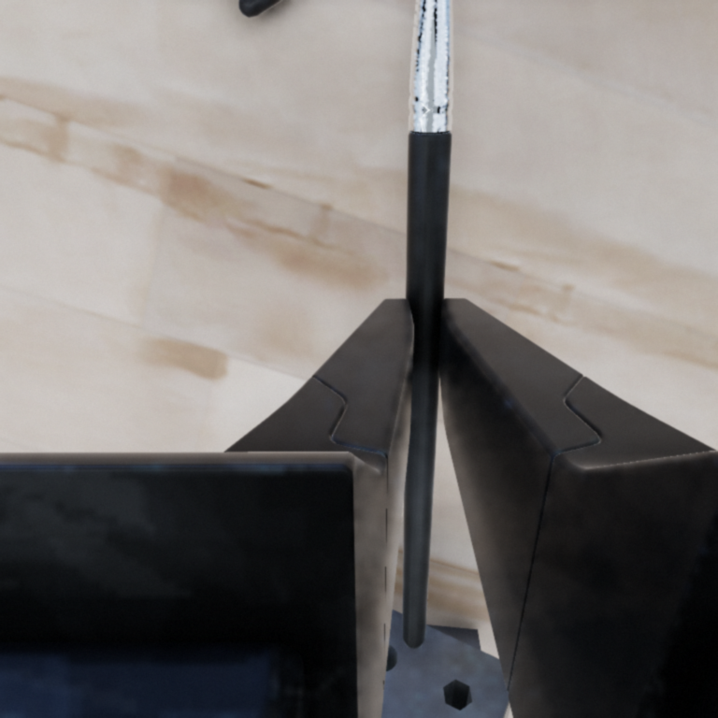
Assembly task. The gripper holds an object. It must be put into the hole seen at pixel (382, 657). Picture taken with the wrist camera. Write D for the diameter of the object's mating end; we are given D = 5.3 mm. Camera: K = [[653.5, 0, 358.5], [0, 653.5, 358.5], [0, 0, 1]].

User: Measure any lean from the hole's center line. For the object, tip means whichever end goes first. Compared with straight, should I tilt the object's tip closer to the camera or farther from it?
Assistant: Farther from the camera.

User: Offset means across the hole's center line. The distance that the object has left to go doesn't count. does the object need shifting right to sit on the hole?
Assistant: no

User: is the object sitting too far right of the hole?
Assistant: yes

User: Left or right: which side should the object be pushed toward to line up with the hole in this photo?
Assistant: left
